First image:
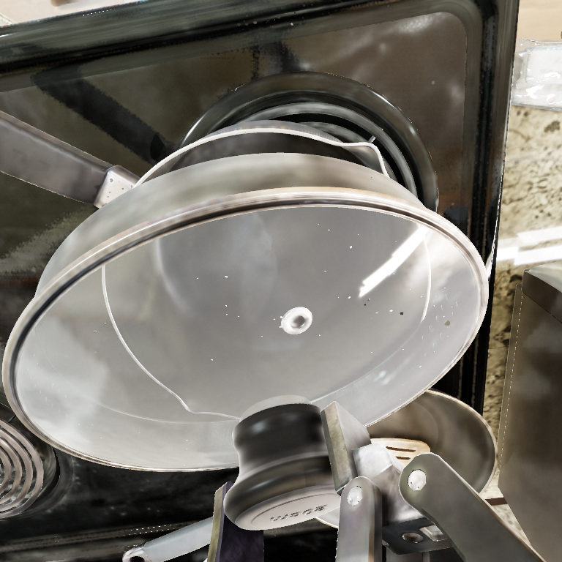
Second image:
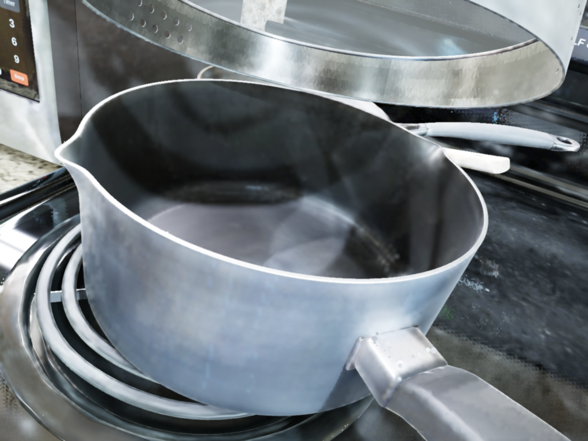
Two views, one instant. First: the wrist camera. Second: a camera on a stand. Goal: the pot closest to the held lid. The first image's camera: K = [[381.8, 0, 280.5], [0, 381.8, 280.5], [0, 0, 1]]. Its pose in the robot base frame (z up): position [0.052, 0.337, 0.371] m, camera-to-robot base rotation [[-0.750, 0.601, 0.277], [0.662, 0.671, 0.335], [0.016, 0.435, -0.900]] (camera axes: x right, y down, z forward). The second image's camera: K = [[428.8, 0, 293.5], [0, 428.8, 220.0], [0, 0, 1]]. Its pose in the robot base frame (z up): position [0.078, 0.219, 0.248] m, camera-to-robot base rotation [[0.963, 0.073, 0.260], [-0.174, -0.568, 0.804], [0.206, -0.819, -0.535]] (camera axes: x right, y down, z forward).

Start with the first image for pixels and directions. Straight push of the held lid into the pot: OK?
No. Tilt the held lid's tail end 13 degrees to the left and 21 degrees toward the viewer, pivoting on its leading end. Shift the held lid 4.7 mm to the right and 7.6 mm away from the viewer. Then guide it straight in.
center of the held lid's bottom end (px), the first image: (258, 331)
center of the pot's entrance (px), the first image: (268, 299)
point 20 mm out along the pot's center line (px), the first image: (267, 316)
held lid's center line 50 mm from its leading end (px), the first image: (279, 426)
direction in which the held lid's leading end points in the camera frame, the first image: [-0.22, -0.72, 0.66]
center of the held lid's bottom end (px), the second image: (312, 60)
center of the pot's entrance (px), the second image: (292, 149)
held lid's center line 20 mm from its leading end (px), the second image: (322, 13)
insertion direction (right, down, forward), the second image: [-0.21, 0.82, 0.53]
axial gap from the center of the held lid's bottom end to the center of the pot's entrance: 48.0 mm
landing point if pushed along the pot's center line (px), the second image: (291, 156)
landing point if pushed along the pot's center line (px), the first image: (261, 288)
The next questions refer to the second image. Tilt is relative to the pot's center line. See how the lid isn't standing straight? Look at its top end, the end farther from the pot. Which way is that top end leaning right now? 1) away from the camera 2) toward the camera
1
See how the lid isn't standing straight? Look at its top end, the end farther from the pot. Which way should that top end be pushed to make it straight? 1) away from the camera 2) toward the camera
2
